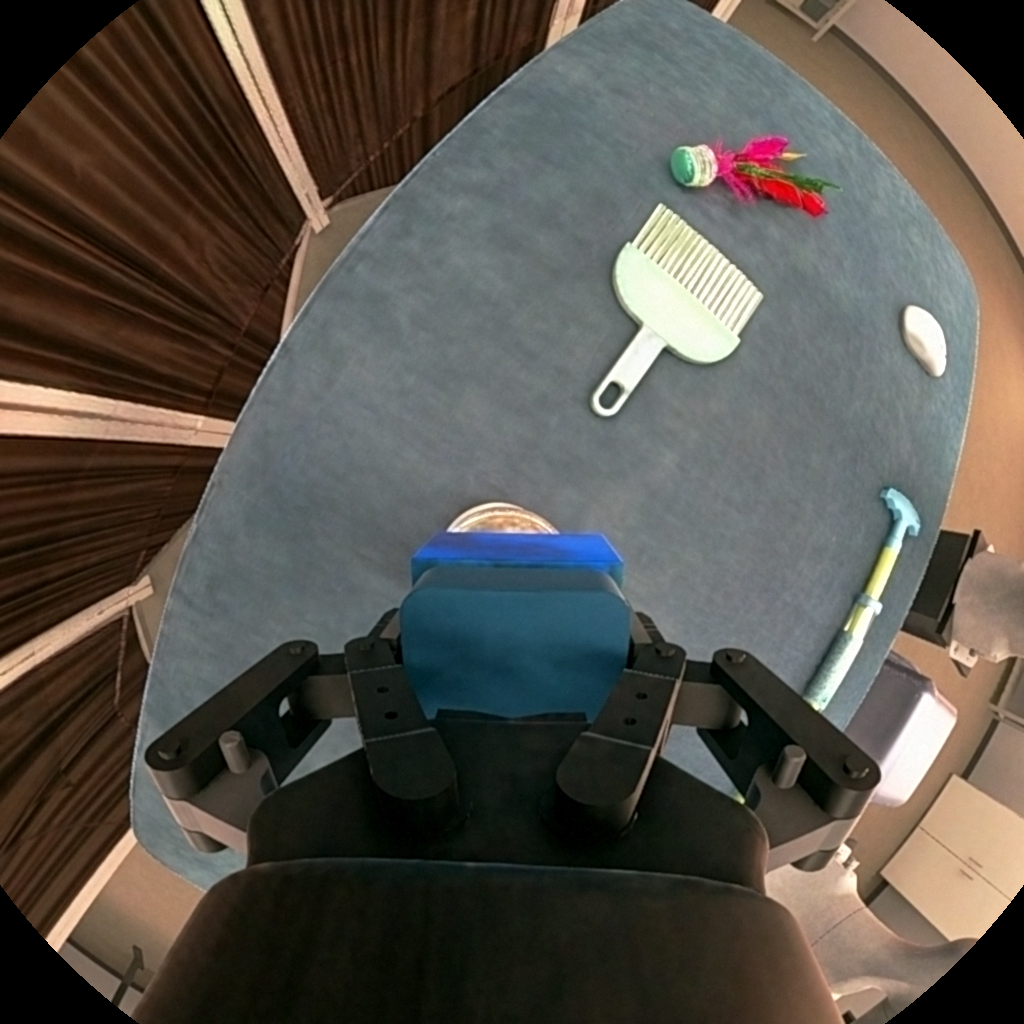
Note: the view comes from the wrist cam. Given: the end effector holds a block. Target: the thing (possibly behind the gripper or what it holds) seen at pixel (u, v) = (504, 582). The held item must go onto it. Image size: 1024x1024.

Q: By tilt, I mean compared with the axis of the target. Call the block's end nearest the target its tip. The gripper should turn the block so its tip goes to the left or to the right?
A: So the tip goes to the left.

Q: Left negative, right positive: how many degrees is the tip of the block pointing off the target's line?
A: 8°

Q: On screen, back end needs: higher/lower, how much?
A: Higher, 4°

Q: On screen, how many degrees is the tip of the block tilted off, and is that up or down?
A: 4°, up

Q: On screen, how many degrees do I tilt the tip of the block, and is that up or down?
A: 4°, down

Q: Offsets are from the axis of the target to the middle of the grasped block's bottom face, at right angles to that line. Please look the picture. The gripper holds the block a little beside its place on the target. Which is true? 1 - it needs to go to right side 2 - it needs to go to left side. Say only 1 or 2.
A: 1

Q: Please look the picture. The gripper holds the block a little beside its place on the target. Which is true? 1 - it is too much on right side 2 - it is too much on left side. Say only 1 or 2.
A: 2

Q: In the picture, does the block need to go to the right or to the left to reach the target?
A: It needs to go to the right.

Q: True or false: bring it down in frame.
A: True
